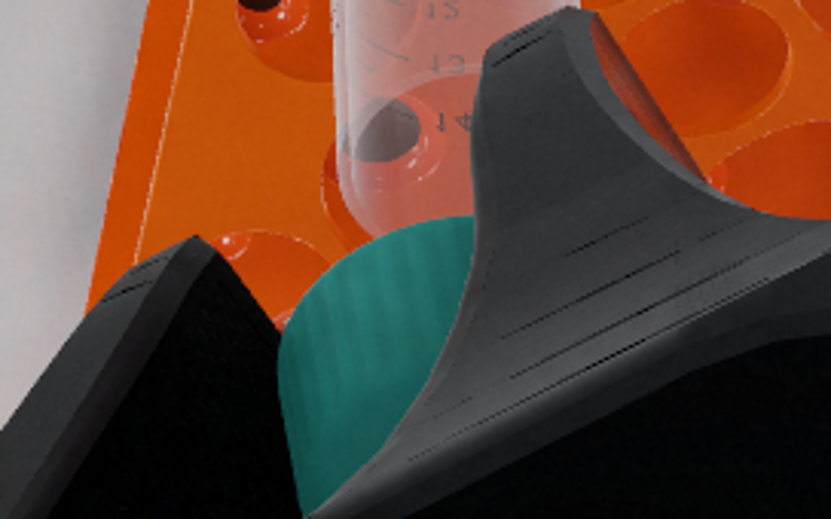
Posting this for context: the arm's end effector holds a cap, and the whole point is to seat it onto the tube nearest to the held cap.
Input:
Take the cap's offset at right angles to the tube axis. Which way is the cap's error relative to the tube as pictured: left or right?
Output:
Left
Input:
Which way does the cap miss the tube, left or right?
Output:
left
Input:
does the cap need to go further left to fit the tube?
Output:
no
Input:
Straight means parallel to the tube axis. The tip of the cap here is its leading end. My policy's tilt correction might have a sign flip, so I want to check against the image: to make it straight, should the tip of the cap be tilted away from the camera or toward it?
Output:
The tip should be tilted toward the camera.
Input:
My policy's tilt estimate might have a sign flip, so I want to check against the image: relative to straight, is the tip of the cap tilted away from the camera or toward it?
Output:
The tip is tilted away from the camera.
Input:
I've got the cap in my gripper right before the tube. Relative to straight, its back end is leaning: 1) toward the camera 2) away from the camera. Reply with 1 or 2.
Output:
1
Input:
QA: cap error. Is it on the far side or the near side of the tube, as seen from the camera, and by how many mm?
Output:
Far side, 2 mm
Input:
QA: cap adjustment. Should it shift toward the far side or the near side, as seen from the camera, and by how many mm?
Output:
Near side, 2 mm
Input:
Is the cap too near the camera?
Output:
No
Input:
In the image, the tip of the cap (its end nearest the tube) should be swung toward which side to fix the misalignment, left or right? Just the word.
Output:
right
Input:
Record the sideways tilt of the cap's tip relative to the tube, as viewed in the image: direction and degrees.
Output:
Left, 5°
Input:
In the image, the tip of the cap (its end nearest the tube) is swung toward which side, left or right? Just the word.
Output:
left
